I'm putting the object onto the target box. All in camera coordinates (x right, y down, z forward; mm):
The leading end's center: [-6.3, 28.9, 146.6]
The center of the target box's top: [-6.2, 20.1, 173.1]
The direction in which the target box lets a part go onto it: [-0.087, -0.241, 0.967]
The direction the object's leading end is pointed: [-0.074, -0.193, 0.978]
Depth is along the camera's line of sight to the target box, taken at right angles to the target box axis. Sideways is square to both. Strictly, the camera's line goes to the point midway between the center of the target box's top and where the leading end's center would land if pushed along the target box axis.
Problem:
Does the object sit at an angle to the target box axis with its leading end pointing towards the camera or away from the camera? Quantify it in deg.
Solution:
Away, 3°
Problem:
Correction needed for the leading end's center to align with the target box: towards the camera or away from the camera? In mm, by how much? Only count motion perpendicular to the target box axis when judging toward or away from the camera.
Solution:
Towards, 1.9 mm
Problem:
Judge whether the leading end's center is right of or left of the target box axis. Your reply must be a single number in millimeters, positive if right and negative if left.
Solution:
-2.7
